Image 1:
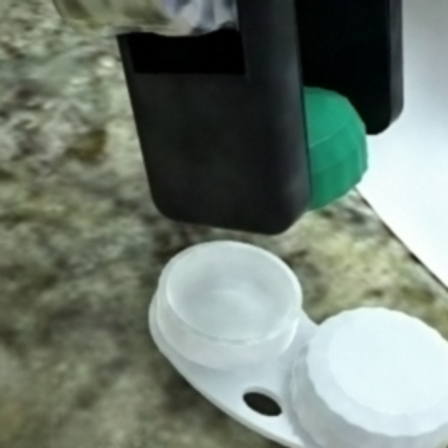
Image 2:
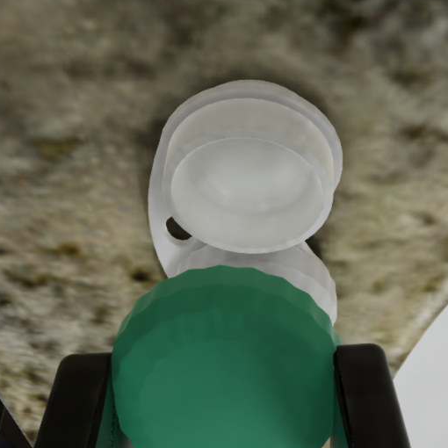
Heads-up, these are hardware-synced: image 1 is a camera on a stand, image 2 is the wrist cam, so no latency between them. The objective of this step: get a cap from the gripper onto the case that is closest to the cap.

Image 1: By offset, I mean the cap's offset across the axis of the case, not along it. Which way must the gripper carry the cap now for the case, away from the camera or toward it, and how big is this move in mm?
Away from the camera, 2.3 mm.
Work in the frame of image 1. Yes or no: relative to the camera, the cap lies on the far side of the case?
No
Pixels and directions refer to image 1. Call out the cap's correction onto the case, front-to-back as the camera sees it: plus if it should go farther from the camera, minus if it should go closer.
+2.3 mm
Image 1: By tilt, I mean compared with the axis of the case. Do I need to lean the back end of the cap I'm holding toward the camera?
Yes.
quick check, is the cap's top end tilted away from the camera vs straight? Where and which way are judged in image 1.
yes
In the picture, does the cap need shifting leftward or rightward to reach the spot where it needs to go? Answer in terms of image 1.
It needs shifting leftward.
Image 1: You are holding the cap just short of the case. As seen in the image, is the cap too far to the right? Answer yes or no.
Yes
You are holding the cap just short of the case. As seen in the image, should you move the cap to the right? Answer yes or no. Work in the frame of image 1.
No
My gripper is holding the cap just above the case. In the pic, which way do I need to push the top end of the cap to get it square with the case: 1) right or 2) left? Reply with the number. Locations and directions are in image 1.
1
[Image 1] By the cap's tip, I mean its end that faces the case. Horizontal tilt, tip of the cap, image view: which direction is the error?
Right
